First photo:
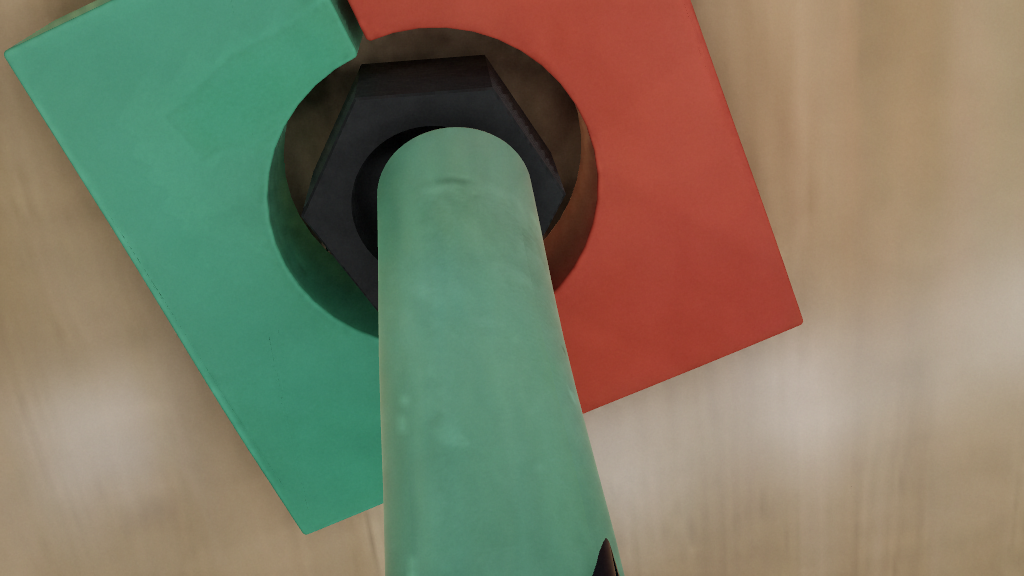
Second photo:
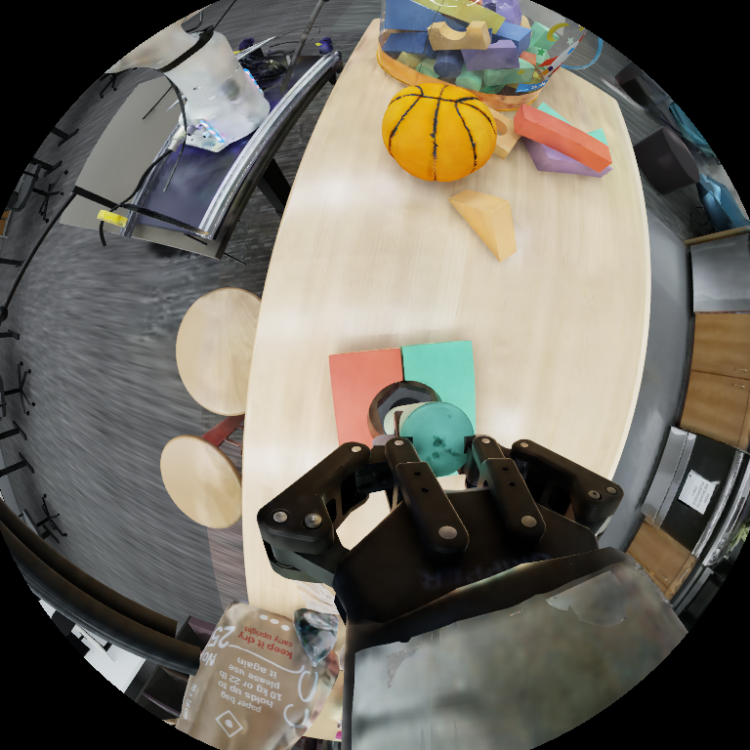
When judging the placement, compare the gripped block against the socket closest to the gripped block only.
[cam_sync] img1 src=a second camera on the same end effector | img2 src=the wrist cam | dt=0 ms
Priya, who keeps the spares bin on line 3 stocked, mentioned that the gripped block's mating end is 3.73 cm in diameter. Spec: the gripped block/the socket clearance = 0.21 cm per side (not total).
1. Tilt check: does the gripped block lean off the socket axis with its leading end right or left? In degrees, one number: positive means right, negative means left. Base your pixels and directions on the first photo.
-1

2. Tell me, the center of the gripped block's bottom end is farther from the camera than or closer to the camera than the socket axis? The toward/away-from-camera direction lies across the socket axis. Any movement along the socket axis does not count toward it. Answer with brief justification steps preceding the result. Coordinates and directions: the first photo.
The first photo: leading end at [454, 192], socket at [434, 205]
The second photo: leading end at [401, 424], socket at [407, 416]
Let g be the gap along the axis, d the offset away from the first photo's camera, and s the offset to the right in the first photo
s ≈ 5.2 mm
In the first photo it looks -3.1 mm out along the axis: 0.33 g + 0.94 d - 0.03 s = -3.1
In the second photo it looks 5.3 mm out along the axis: 0.28 g - 0.78 d - 0.57 s = 5.3
Solving: g = 10.5 mm, d = -6.8 mm
Answer: Closer

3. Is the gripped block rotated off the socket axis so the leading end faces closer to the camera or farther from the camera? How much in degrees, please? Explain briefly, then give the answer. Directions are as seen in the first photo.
Leading end at [454, 192]
50 mm back along its center line: [470, 322]
If it were straight, that would be at [461, 272]
The difference has a component of 53.5 px farther from the camera
At about 4.47 px/mm, that's 53.5 / 4.47 = 12.0 mm
Its back end leans asin(12.0 / 50) = 14° that way, so its leading end points closer to the camera
Answer: Closer, 14°

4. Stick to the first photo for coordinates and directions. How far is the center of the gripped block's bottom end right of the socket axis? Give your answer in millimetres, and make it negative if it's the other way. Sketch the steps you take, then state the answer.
Leading end at [454, 192], socket at [434, 205]
Gap along the axis ≈ 10.5 mm
Pushed straight in, it lands at [453, 178]
Its miss has a component of 20.8 px right
Scale that way ≈ 3.99 px/mm
Offset = 20.8 / 3.99 = 5.2 mm
Answer: 5.2
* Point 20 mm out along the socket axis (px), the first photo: [435, 234]
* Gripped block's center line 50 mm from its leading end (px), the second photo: [408, 427]
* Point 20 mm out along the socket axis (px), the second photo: [409, 421]
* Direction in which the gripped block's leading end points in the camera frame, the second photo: [-0.02, 0.12, 0.99]
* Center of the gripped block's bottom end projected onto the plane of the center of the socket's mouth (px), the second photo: [401, 421]

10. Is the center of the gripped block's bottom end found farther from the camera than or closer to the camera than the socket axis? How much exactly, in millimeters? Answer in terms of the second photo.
Farther, 2.9 mm

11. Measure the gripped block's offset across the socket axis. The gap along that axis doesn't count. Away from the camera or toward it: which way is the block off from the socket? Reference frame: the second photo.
away
